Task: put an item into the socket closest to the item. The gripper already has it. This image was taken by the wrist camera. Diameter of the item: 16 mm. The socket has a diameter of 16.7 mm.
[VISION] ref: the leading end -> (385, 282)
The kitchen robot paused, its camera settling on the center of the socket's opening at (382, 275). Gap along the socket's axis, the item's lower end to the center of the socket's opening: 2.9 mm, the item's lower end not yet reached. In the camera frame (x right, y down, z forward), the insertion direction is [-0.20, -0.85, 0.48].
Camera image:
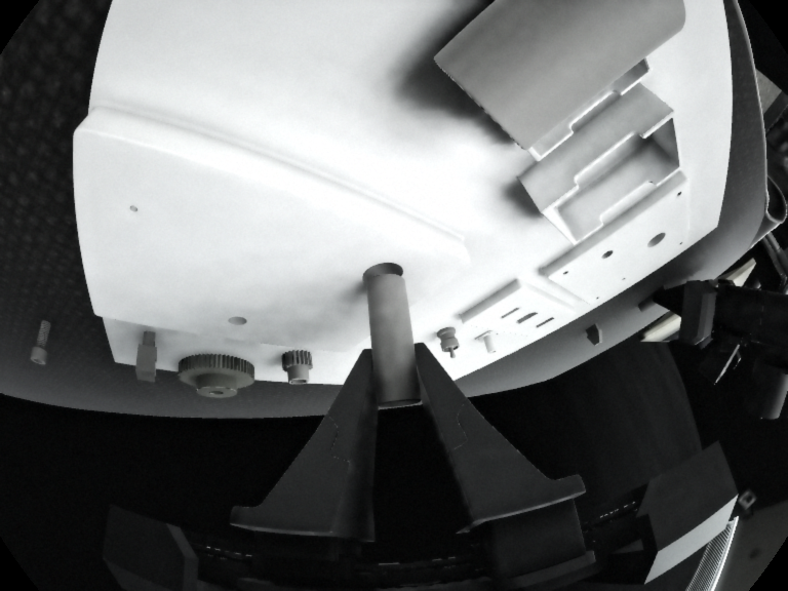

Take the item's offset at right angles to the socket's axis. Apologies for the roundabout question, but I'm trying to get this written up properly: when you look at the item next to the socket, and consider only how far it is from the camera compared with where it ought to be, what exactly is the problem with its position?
It's too far from the camera
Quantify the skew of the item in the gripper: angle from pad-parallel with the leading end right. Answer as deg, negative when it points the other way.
0
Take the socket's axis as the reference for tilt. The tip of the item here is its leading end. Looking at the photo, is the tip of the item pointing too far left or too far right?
It's pointing too far right.
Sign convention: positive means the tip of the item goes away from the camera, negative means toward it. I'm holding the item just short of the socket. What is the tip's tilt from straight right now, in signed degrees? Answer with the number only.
-3
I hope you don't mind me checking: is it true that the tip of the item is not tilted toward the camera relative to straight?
No
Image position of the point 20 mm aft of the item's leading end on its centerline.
(390, 328)
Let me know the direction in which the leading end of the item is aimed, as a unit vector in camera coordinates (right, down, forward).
[-0.11, -0.89, 0.44]
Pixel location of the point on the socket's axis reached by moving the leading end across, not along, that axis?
(384, 280)
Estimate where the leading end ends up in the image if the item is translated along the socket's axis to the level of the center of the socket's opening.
(384, 277)
